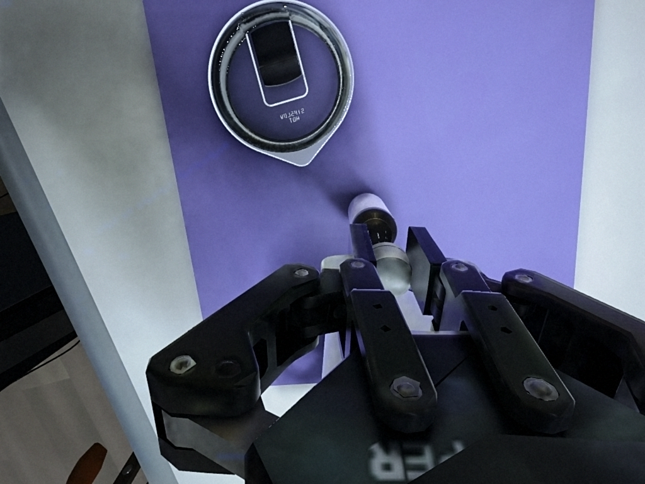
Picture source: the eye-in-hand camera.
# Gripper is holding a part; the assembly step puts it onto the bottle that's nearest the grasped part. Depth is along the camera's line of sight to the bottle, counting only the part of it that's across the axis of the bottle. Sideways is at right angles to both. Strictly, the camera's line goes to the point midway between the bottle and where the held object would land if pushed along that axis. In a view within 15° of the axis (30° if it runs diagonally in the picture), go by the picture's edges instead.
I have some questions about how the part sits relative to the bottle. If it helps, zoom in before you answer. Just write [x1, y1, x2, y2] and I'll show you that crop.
[340, 210, 440, 310]
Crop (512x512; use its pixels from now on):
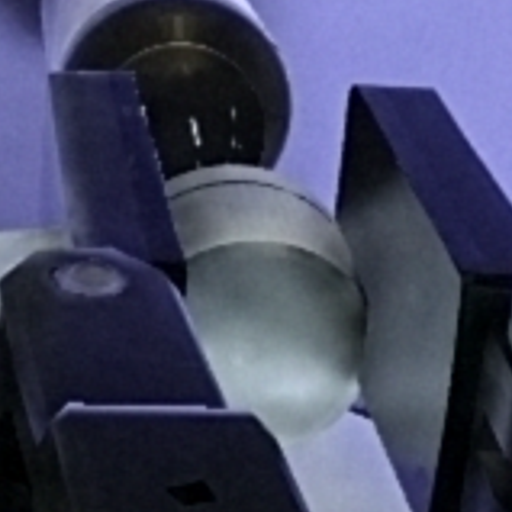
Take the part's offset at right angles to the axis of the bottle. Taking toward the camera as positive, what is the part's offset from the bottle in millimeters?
-7.8 mm
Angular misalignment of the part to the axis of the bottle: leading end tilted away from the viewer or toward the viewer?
Toward
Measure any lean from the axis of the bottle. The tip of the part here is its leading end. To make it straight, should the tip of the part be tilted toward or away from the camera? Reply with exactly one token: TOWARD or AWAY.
AWAY
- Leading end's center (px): (222, 275)
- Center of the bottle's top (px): (181, 134)
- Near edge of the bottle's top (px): (155, 56)
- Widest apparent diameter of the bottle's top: 169 px
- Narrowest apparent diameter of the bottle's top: 160 px
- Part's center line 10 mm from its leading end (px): (240, 332)
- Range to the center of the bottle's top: 19.4 cm
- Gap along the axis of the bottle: 20.5 mm
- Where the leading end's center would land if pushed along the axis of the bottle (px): (200, 209)
